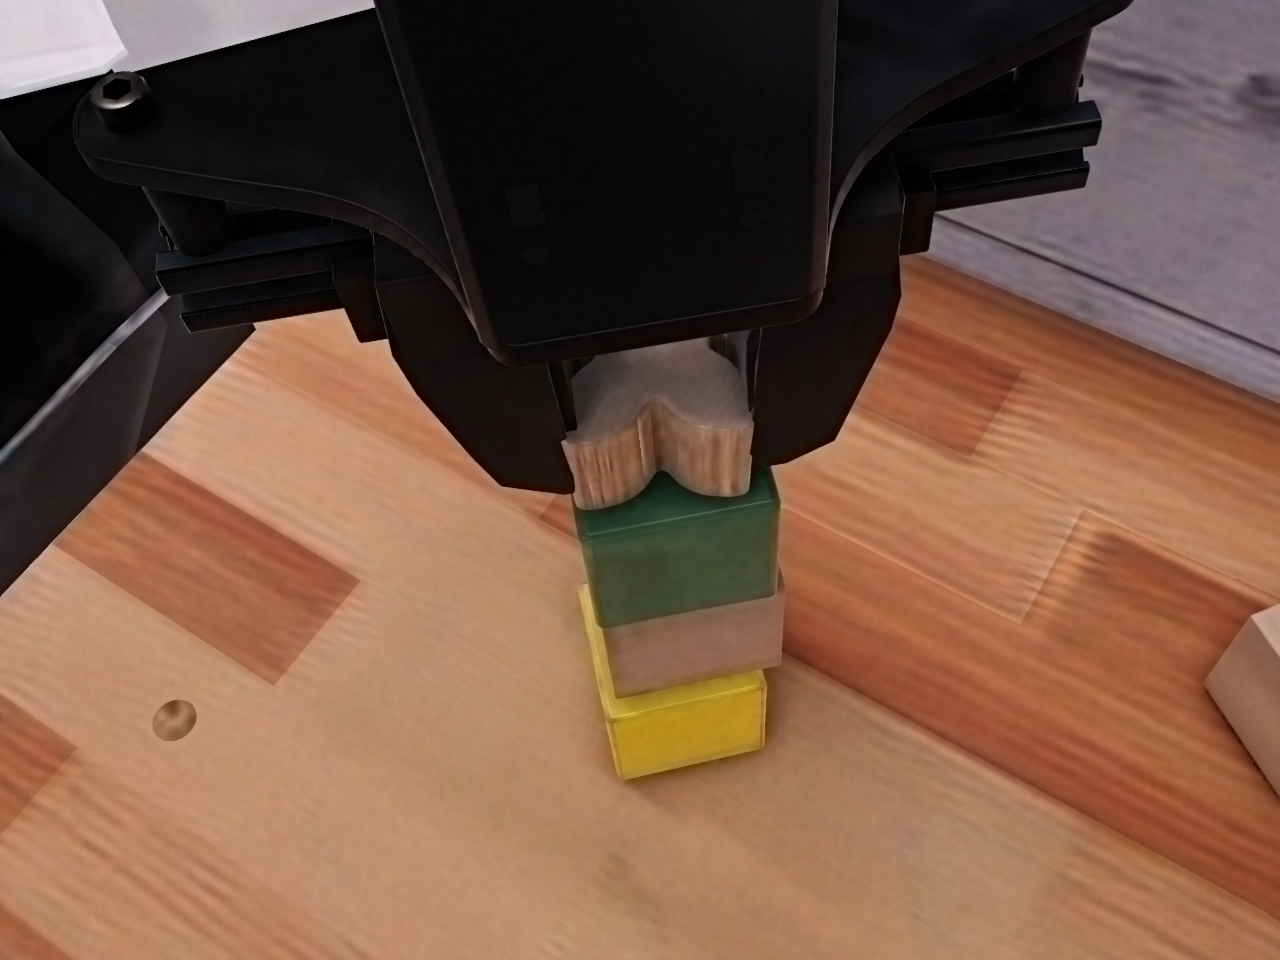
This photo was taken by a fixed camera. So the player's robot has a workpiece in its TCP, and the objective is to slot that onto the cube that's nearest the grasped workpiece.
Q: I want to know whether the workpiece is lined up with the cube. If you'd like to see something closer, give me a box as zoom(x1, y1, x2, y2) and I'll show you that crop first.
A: zoom(450, 240, 850, 640)
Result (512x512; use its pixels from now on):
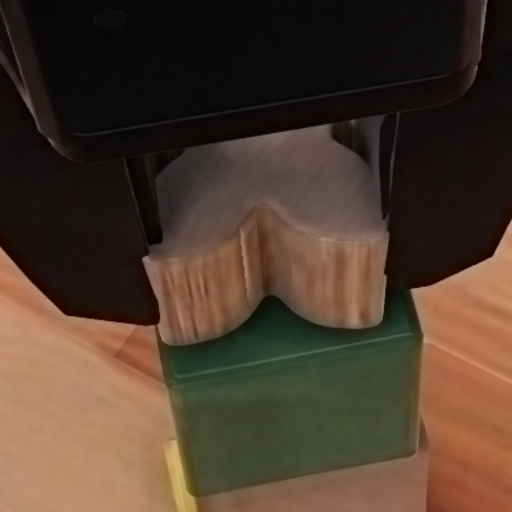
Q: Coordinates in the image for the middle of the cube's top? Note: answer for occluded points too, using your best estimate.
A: (271, 253)
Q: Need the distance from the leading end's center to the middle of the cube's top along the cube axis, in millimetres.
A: 3.6
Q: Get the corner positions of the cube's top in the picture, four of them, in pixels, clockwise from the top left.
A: (126, 174), (368, 130), (427, 337), (165, 387)
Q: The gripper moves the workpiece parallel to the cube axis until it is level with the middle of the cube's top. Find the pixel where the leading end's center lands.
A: (267, 254)
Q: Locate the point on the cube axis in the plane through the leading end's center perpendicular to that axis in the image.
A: (269, 234)
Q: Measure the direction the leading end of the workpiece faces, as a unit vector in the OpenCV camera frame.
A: [0.04, 0.35, 0.93]
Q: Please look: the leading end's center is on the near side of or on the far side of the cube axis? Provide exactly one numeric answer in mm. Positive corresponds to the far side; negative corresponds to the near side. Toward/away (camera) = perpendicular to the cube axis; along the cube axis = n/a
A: -0.1
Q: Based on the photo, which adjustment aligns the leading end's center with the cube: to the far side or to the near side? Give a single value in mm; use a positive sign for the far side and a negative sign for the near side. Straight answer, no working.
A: 0.1
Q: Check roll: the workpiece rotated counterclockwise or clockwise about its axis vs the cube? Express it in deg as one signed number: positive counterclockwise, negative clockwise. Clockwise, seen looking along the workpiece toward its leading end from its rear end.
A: -6
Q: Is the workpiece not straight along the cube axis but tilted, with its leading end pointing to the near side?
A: No
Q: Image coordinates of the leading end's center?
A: (265, 236)
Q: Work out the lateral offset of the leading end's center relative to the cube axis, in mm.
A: 0.5
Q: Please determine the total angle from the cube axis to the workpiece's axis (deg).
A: 11
